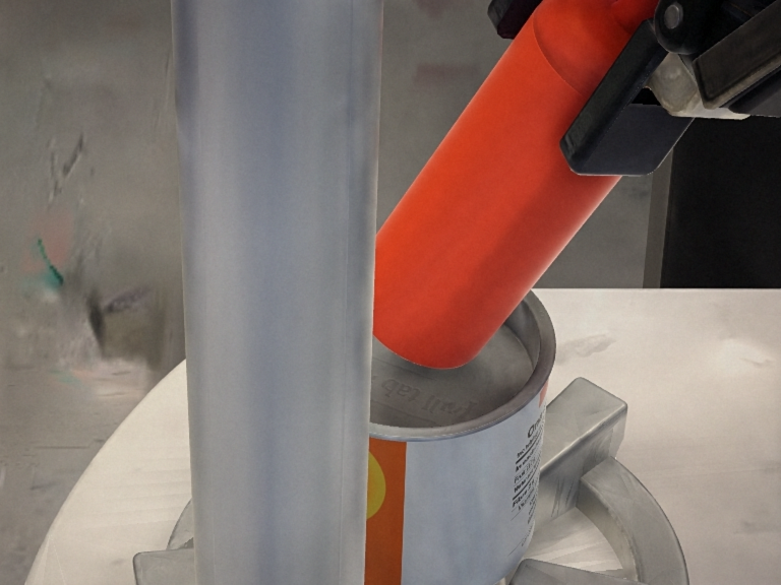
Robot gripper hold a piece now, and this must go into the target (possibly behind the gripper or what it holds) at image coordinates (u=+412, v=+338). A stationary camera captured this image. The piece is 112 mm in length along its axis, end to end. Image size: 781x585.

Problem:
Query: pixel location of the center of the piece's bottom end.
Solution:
(414, 311)

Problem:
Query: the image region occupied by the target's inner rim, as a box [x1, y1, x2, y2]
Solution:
[283, 257, 539, 427]

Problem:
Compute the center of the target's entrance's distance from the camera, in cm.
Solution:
49.4 cm

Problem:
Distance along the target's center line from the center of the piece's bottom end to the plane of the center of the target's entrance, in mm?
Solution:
8.5 mm

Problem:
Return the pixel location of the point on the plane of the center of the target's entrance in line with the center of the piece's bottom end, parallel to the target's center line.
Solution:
(413, 340)

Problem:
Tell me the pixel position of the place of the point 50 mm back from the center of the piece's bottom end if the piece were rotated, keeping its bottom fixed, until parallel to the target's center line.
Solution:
(418, 132)

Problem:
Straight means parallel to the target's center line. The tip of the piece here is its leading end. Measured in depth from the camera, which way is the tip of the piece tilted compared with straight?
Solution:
Away from the camera

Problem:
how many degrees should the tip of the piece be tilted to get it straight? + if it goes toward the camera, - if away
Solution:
+4°

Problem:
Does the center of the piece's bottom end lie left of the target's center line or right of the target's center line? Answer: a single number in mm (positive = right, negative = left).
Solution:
0.4

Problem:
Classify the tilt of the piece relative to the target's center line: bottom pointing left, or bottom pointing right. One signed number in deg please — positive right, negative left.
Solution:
-27

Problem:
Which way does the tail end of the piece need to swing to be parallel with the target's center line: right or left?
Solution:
Left

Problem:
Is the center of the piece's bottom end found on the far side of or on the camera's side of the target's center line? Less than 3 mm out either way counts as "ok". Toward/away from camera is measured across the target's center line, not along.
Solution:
ok

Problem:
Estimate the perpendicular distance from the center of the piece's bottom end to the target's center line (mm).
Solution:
0.7 mm
